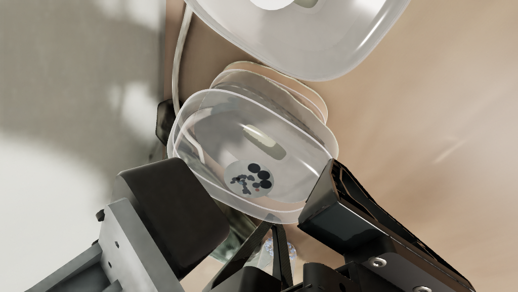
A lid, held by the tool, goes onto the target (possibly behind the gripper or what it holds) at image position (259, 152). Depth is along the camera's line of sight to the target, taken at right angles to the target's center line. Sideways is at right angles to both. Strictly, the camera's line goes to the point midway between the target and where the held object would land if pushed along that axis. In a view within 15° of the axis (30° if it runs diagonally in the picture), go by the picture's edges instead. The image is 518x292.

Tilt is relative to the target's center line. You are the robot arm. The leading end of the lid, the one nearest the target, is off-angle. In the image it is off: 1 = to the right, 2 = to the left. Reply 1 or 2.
2
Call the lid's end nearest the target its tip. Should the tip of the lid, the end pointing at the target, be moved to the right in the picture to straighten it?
Yes
